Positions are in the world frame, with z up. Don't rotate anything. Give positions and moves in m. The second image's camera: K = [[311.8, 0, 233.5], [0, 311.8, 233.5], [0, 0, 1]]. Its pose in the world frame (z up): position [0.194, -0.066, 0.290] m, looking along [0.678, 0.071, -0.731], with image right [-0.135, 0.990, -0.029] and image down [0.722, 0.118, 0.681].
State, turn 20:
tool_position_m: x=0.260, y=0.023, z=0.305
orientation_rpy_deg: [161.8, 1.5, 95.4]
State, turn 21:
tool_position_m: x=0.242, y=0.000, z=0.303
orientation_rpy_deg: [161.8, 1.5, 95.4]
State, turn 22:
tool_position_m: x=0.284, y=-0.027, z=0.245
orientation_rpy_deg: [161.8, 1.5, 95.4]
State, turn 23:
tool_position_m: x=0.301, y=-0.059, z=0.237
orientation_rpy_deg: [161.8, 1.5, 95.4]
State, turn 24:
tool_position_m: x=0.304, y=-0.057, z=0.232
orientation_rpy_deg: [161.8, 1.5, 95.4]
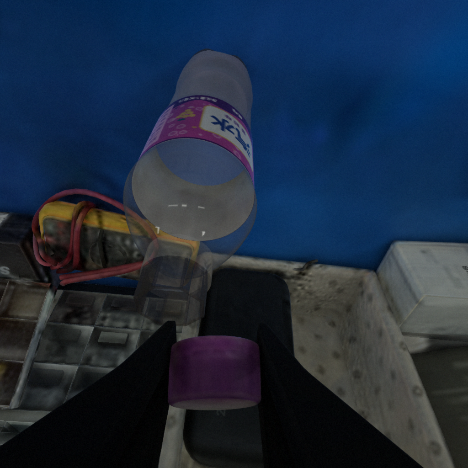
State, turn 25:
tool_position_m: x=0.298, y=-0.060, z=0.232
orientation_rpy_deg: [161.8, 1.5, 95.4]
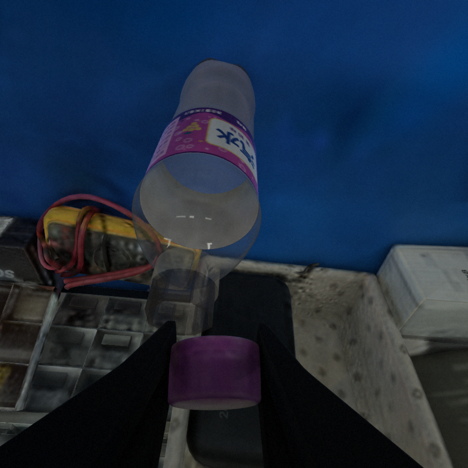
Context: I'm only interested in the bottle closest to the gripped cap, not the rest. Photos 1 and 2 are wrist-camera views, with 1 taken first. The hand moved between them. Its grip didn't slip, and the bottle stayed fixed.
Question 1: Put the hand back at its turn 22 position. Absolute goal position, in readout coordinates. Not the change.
x=0.284, y=-0.027, z=0.245

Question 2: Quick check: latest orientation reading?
[161.8, 1.5, 95.4]
